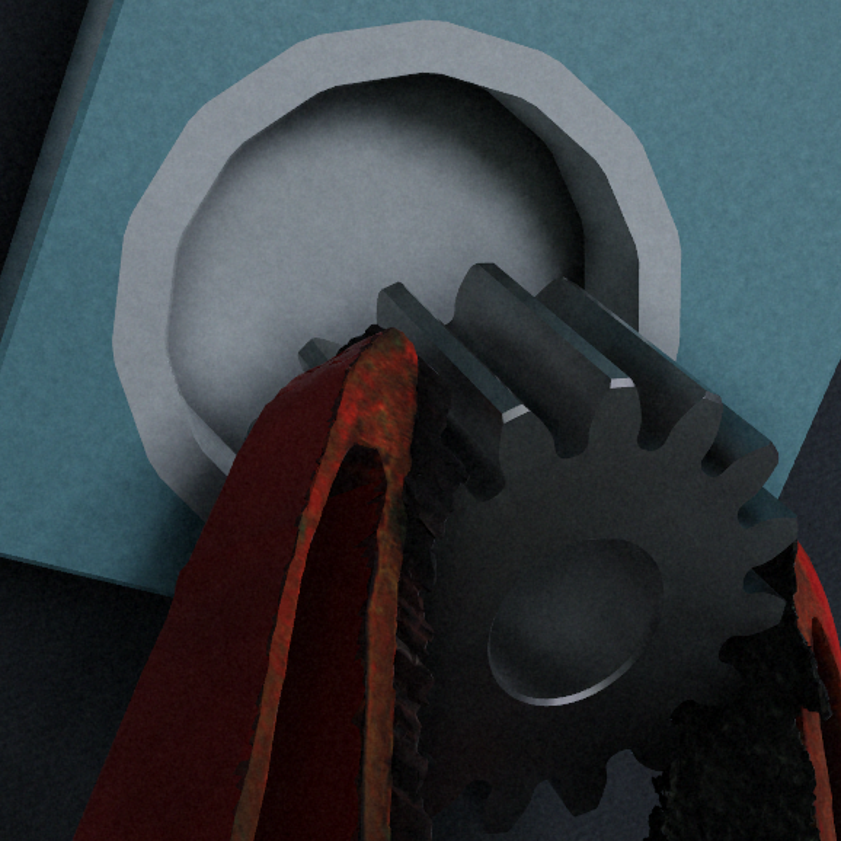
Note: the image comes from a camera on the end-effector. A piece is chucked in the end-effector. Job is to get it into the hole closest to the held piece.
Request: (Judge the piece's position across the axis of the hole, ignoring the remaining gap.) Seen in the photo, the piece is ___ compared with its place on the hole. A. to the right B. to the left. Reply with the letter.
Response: A
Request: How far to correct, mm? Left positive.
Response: 2.1 mm
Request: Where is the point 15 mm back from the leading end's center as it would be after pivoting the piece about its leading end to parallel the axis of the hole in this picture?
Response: (501, 534)
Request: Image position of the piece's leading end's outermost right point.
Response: (650, 438)
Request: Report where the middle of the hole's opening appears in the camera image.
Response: (416, 323)
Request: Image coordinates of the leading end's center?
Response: (454, 475)
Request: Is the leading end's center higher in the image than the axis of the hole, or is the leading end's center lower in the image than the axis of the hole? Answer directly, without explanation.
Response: Lower
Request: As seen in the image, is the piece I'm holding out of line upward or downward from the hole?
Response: downward
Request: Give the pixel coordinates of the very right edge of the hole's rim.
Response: (642, 304)
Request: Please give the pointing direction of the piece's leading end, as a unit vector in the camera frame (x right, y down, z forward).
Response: [-0.44, -0.44, 0.79]
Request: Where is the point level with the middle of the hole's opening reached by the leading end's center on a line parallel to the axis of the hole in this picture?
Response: (441, 459)
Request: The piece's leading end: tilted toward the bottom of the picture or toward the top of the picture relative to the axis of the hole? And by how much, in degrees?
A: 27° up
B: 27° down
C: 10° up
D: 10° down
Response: C
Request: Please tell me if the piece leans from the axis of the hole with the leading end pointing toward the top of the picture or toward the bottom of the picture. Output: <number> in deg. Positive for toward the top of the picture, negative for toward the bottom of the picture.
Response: 10
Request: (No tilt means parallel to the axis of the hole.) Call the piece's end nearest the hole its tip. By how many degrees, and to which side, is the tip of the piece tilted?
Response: 8° to the left
